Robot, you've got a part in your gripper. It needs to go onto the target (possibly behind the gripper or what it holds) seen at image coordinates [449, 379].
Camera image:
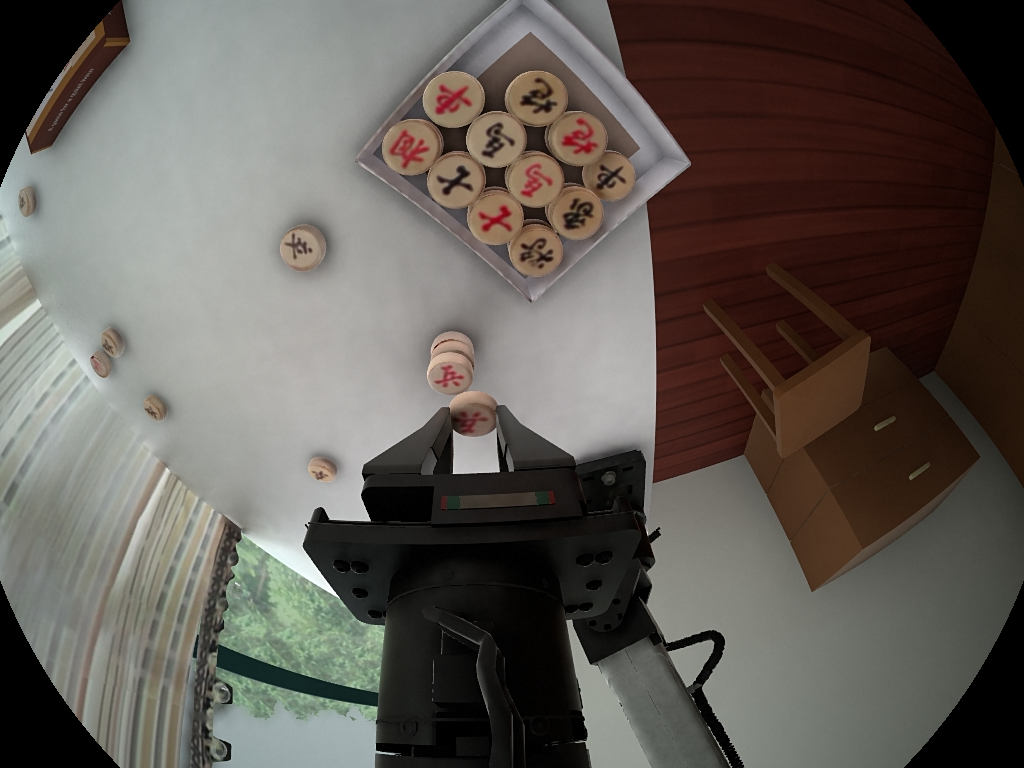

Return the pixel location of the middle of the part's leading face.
[473, 407]

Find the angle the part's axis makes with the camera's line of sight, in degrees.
45

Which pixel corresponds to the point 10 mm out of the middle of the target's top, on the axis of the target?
[449, 391]

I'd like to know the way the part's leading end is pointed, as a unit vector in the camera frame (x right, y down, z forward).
[-0.08, -0.66, 0.75]

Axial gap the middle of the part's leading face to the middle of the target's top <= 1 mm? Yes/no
no

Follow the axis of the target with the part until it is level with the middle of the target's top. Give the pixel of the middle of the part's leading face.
[473, 380]
